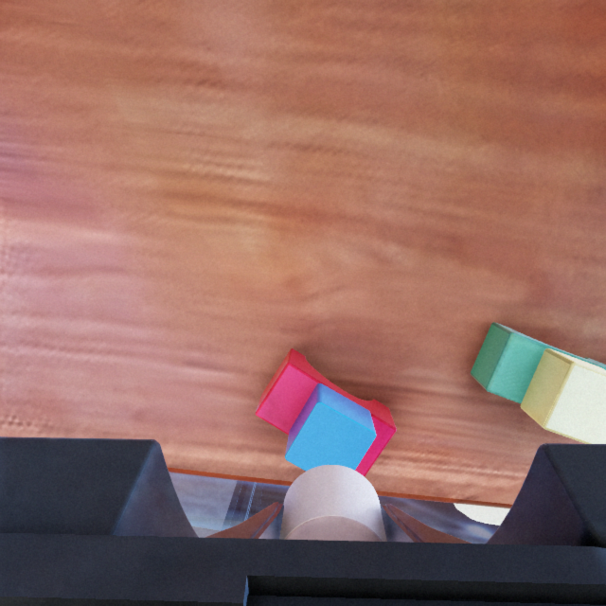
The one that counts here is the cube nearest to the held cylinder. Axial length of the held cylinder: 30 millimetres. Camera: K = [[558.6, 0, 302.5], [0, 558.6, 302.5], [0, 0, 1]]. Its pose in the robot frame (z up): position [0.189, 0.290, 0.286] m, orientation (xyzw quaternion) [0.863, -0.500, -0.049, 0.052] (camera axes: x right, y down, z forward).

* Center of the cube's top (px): (330, 446)
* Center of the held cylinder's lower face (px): (331, 510)
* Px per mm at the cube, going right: 2.4
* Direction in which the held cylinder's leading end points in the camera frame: [0.04, -0.13, 0.99]
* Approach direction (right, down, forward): [0.03, -0.14, 0.99]
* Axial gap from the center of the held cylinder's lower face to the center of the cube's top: 69.7 mm
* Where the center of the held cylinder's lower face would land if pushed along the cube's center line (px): (328, 425)
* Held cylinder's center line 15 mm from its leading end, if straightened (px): (332, 538)
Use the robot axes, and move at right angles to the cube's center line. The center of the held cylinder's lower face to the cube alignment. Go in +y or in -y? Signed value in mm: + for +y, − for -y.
-5.1
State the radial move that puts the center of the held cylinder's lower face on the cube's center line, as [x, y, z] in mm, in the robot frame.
[-7.5, -5.1, 0.0]
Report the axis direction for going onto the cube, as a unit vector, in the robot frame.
[0.00, 0.00, -1.00]
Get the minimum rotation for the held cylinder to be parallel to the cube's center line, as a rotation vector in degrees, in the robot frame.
[1, 0, 0]
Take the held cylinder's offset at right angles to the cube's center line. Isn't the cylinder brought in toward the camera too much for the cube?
Yes
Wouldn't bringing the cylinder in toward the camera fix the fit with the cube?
No
